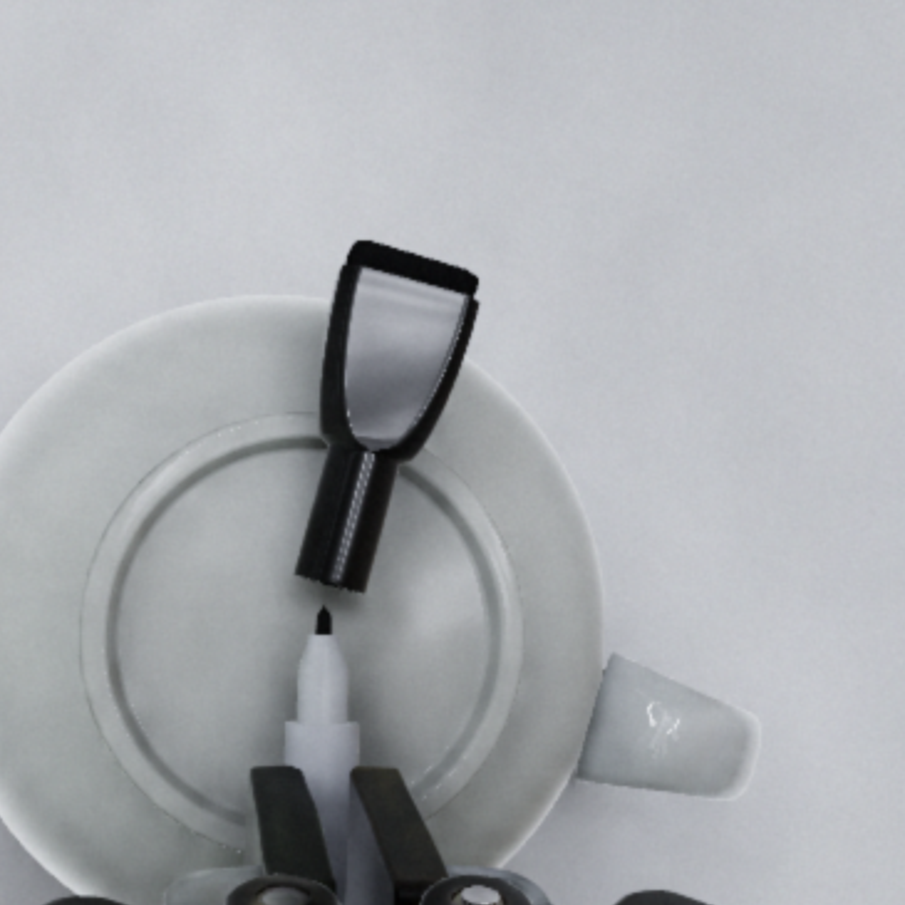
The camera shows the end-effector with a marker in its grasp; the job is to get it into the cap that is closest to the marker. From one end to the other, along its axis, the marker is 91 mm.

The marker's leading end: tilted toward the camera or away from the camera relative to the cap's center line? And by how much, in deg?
away, 1°
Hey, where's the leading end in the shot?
(324, 605)
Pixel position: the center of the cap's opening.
(329, 585)
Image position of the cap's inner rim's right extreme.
(355, 592)
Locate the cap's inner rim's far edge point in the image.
(328, 585)
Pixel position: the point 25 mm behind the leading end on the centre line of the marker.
(320, 788)
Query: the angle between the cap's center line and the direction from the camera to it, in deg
88°
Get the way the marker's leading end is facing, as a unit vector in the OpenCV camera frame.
[0.01, -1.00, -0.01]
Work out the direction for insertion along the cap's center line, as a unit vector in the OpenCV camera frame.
[0.26, -0.96, -0.04]
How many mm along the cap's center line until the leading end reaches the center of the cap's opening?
2.8 mm
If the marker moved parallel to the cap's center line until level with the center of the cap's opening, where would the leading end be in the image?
(329, 585)
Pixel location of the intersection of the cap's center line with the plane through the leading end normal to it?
(323, 604)
